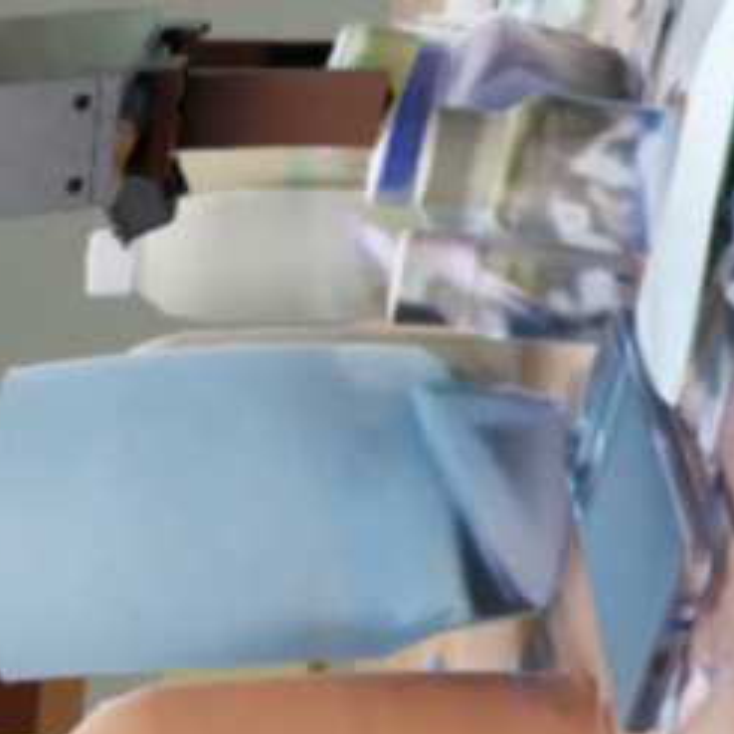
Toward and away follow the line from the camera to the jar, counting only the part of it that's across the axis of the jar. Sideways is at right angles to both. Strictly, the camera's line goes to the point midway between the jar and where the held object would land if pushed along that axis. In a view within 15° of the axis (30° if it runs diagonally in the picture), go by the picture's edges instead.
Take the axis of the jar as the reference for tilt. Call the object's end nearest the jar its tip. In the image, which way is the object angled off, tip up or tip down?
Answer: Tip down

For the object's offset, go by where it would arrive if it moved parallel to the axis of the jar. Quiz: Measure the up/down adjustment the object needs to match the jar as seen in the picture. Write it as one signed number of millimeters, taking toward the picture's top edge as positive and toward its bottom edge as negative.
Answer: -21.3 mm

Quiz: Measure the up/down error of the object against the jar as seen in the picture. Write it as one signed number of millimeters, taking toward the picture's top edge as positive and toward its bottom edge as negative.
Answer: +21.3 mm

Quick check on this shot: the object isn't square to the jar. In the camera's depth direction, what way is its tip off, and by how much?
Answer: Away from the camera, 2°
